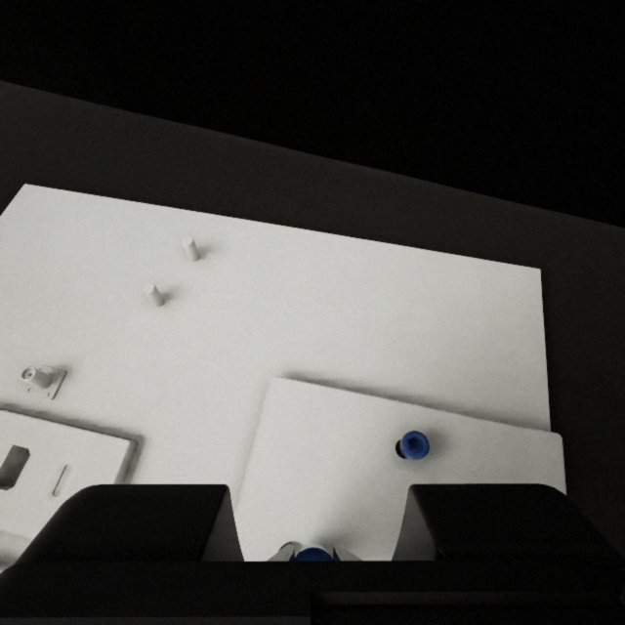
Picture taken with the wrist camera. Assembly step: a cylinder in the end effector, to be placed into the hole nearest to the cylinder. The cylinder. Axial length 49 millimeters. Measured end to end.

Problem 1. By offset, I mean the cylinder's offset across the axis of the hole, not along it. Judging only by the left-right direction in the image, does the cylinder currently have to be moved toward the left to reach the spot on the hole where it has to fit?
Yes
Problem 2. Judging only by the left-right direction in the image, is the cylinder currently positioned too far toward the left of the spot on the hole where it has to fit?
No
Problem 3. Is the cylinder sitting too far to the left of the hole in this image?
No
